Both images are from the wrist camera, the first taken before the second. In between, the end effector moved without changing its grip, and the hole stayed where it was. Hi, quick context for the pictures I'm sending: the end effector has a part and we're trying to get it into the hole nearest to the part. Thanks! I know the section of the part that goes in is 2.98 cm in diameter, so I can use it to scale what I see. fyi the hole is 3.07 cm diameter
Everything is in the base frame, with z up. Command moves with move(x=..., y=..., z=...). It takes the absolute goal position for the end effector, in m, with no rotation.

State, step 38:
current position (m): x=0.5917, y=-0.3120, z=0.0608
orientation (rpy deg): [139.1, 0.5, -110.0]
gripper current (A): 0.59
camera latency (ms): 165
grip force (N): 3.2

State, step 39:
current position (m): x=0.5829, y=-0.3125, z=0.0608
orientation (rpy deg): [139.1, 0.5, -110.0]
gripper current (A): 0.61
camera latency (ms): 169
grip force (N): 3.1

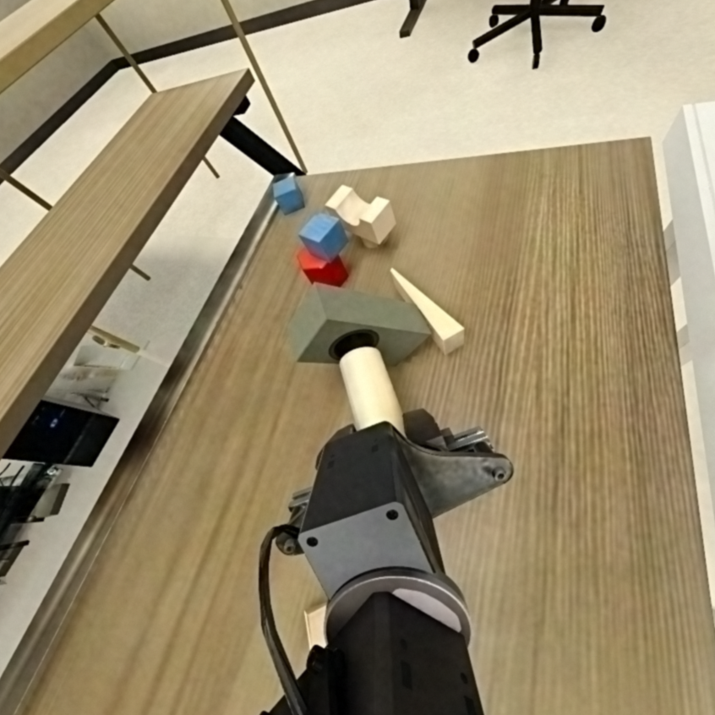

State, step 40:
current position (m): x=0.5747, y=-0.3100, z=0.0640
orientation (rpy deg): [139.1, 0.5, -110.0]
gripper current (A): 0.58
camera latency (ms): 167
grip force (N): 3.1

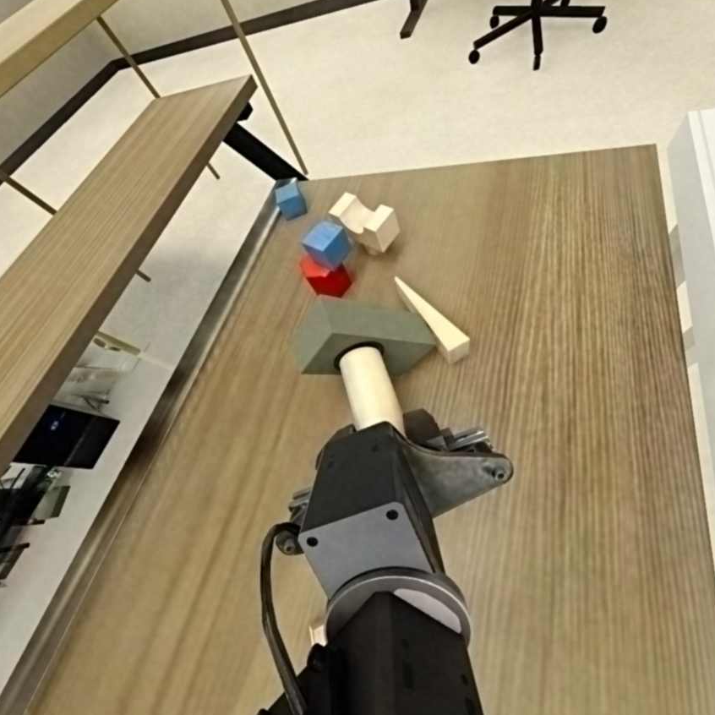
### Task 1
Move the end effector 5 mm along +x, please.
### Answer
move(x=0.5797, y=-0.3100, z=0.0640)
